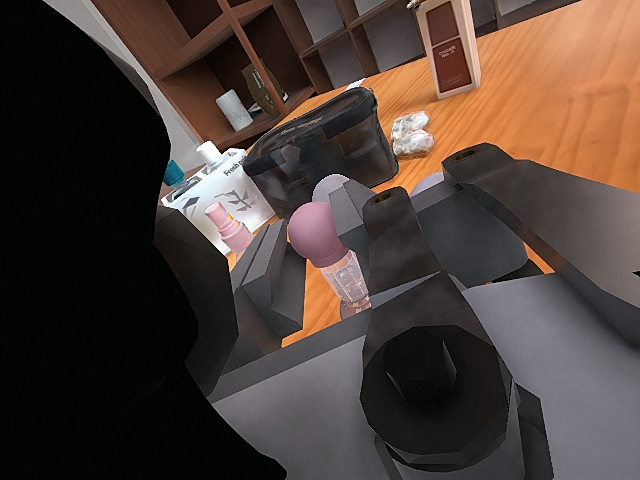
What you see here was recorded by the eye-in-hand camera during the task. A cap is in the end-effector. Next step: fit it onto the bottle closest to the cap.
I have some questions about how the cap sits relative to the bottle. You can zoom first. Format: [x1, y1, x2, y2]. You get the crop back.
[270, 190, 390, 310]
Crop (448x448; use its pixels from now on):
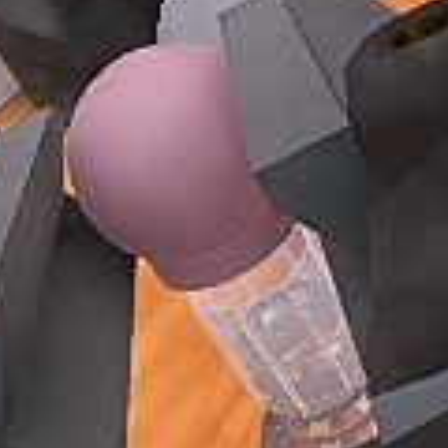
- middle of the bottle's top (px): (247, 257)
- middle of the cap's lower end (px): (227, 238)
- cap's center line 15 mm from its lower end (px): (168, 139)
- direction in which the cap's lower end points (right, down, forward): [0.47, 0.78, 0.42]
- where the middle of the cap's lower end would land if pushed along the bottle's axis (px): (242, 260)
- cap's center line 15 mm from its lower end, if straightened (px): (169, 148)
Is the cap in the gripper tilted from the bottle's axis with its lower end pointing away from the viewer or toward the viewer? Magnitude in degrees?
8° toward
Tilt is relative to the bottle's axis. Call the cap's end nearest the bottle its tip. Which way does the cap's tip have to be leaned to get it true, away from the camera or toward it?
Away
